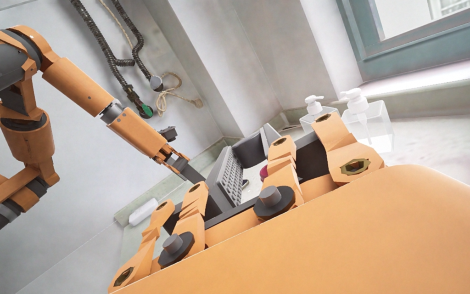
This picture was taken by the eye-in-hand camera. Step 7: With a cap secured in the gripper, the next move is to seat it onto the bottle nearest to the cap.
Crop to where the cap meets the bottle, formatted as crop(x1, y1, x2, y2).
crop(200, 110, 300, 210)
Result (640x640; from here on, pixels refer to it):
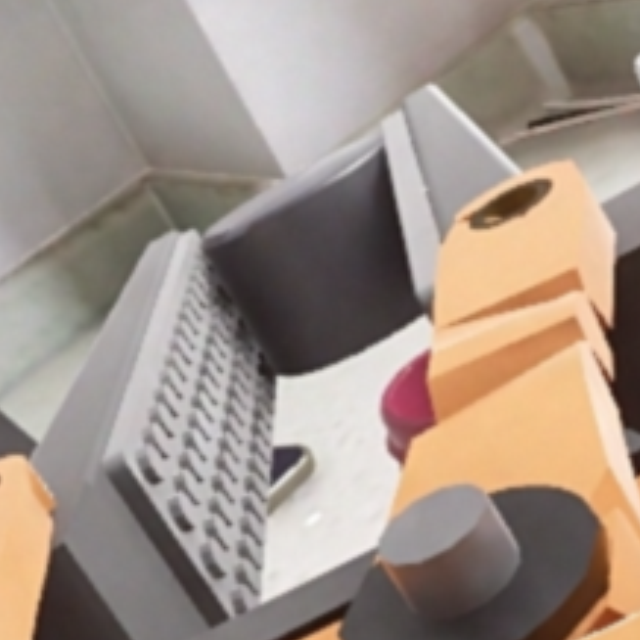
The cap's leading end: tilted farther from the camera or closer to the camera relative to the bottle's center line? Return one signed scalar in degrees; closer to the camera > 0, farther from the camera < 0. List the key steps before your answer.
If it were straight, the cap would be seen about 67° from end-on
It's seen about 78° from end-on
Its rear end leans 78 - 67 = 11° farther from the camera, so its leading end points closer to the camera
=> 11
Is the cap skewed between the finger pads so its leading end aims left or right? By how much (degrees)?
0°
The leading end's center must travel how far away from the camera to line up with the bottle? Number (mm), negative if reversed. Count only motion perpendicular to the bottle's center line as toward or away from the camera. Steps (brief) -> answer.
Leading end at (369, 320), bottle at (454, 373)
Gap along the axis ≈ 14.8 mm
Pushed straight on, it lands at (425, 418)
Its miss has a component of 26.0 px closer to the camera
Scale that way ≈ 3.69 px/mm
Offset = 26.0 / 3.69 = 7.0 mm
=> 7.0
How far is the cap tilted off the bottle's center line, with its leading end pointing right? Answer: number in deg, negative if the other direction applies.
1
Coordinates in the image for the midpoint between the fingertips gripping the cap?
(331, 246)
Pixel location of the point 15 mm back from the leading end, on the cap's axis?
(307, 211)
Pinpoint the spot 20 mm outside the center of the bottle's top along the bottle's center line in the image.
(382, 242)
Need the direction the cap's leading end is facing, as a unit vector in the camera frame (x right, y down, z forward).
[0.50, 0.86, 0.10]
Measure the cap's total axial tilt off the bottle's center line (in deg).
11°
